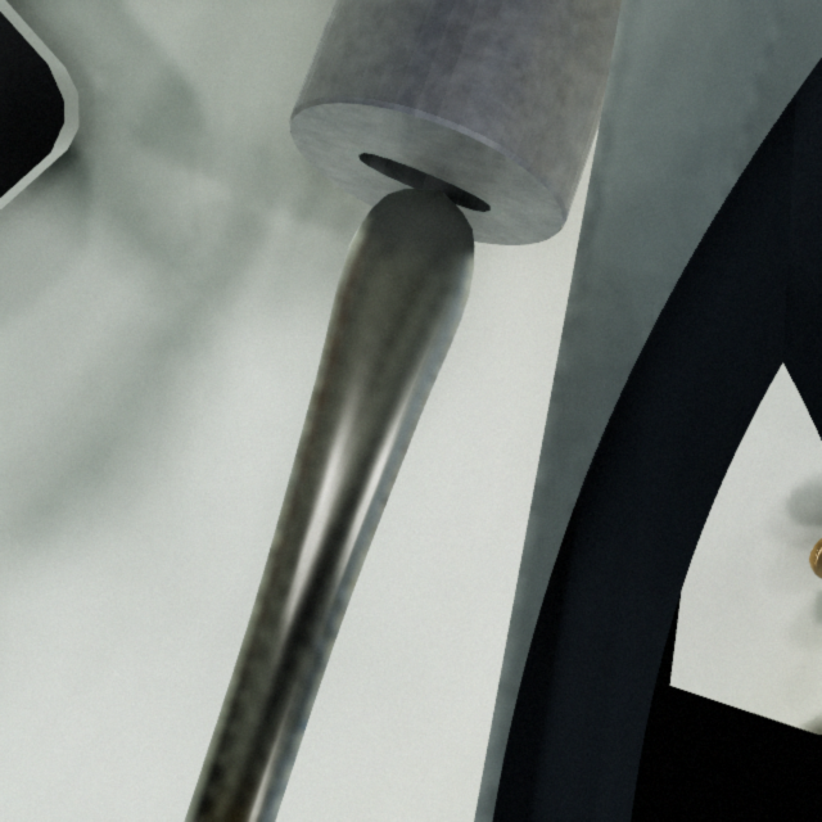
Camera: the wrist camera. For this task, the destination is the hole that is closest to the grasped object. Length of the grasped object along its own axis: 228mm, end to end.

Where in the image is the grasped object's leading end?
(433, 196)
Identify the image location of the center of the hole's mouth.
(425, 183)
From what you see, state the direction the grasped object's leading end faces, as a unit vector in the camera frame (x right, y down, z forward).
[0.27, -0.91, 0.30]
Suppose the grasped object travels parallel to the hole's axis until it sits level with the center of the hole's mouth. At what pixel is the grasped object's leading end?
(437, 187)
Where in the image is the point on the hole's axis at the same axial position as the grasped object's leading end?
(422, 192)
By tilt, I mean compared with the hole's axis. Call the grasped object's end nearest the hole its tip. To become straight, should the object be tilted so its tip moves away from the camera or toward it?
It should be tilted so its tip moves toward the camera.
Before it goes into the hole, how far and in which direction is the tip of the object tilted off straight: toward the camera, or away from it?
13° away from the camera
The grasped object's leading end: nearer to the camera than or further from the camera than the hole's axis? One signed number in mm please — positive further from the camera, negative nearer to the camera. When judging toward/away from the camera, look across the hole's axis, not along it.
0.1
